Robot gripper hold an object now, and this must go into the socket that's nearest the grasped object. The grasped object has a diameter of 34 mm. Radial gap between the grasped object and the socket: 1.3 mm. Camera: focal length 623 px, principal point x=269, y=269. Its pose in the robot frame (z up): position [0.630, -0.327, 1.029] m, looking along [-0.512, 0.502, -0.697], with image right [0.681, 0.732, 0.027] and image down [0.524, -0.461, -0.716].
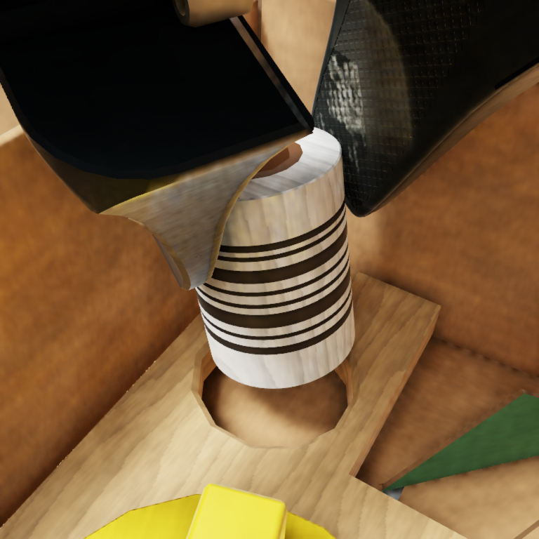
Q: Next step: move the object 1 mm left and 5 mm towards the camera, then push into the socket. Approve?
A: No. Swing the object's top 9.8° right and 9.1° towards the camera, pivoting on its bottom. Then make that move, and guide it straight in.

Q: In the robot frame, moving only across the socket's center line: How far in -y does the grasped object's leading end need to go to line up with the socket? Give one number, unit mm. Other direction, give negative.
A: +4

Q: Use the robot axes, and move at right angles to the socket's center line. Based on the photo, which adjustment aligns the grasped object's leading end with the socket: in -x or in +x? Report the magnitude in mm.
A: +x, 3 mm

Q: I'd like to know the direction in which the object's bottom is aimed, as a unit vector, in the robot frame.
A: [0.23, 0.00, -0.97]

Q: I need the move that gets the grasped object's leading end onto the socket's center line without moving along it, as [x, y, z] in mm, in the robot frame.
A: [2.6, -4.1, 0.0]

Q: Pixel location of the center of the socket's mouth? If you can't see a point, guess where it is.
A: x=275, y=374

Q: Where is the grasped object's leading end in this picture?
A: x=282, y=336

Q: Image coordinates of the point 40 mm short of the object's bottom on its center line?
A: x=257, y=184

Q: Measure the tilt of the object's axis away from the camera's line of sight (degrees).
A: 49.5°

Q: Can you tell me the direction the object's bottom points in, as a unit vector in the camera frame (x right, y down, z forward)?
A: [0.13, 0.82, 0.56]

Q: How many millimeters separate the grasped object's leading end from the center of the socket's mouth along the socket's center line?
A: 8 mm

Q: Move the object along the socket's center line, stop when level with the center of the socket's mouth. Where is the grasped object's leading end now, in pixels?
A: x=280, y=358

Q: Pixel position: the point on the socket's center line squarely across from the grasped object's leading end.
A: x=277, y=352
